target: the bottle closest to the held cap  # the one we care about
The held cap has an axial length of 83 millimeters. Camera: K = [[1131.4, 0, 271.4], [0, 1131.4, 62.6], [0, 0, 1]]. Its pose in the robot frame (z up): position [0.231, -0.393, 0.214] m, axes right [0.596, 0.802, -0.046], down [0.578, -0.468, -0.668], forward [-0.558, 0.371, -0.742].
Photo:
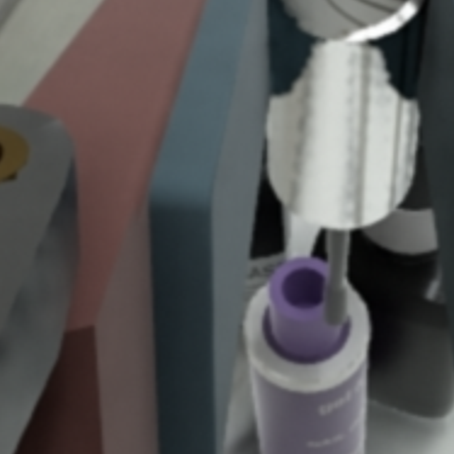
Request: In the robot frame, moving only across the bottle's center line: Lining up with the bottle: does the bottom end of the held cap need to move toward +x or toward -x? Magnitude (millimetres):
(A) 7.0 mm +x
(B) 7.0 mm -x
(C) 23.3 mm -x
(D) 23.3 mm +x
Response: B
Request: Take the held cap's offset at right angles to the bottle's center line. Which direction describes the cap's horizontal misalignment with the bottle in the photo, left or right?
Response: Right
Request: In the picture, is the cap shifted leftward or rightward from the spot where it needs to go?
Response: It's shifted rightward.
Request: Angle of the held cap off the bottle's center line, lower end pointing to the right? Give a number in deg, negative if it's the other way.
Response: -1
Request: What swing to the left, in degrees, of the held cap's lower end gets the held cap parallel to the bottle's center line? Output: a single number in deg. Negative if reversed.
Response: -1
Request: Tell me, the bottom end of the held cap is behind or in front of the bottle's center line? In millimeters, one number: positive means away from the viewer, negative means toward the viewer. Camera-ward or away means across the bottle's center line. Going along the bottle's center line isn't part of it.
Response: -5.4
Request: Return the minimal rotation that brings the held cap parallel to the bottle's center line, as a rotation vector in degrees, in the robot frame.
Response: [-5, -8, 0]
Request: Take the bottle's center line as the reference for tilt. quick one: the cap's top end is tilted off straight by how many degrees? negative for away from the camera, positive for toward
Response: +9°
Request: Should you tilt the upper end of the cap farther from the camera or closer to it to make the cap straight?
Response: farther
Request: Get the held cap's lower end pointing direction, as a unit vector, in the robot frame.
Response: [-0.14, 0.09, -0.99]
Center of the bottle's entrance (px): [304, 288]
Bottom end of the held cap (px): [335, 313]
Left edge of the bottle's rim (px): [281, 288]
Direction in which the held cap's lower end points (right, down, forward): [0.04, 0.54, 0.84]
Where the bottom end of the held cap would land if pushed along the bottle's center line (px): [335, 319]
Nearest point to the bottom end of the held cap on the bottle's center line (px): [304, 282]
